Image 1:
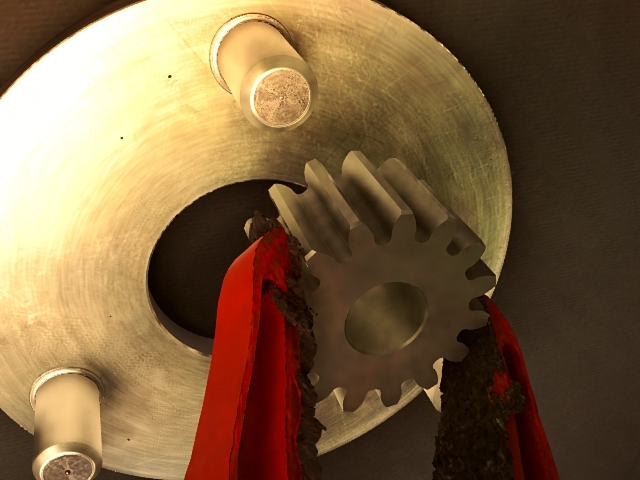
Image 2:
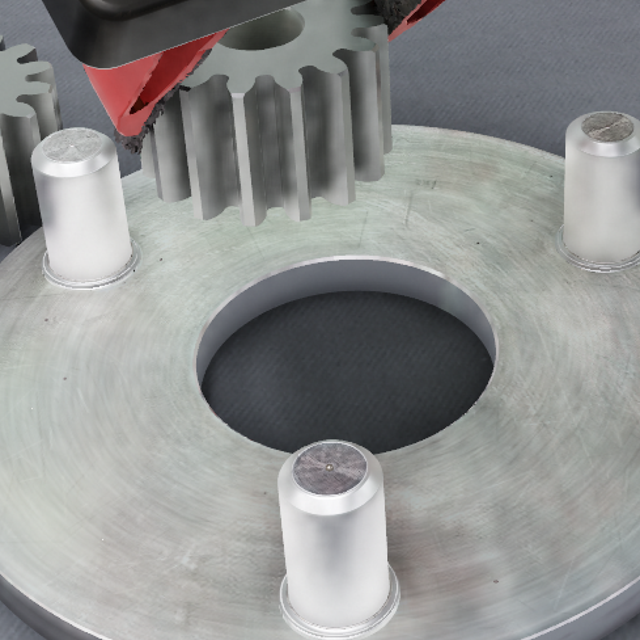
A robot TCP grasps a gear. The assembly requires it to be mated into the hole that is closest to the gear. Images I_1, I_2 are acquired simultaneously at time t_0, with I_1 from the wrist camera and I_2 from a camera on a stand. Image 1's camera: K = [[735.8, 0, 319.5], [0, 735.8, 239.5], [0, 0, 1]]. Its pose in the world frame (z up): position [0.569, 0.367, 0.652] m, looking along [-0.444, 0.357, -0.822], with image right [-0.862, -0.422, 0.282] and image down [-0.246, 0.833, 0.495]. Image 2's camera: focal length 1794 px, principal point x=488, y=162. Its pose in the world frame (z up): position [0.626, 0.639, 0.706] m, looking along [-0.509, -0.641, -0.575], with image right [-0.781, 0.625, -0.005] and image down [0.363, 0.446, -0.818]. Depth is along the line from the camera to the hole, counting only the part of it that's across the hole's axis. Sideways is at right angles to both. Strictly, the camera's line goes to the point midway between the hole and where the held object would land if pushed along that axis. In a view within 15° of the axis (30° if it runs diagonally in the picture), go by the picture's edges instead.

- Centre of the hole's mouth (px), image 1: x=255, y=275
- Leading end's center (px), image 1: x=341, y=247
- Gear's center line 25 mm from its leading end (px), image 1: x=386, y=319
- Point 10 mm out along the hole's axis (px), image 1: x=264, y=299
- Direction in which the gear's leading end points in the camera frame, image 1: [-0.29, -0.49, 0.82]
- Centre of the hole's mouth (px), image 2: x=346, y=349
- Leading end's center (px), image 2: x=268, y=154
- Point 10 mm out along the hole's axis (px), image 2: x=343, y=303
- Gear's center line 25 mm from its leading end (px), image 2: x=256, y=26
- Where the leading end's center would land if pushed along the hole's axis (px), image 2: x=279, y=272
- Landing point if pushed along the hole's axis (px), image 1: x=306, y=191

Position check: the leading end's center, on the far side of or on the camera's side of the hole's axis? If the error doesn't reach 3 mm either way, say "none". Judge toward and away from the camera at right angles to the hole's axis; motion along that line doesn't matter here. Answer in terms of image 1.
Camera's side

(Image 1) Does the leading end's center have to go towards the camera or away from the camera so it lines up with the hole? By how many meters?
Away, 0.0151 m

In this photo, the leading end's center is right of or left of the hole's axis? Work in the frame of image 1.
Right

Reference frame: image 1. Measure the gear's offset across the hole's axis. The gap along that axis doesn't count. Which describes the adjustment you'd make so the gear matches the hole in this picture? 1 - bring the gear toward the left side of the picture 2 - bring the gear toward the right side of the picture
1
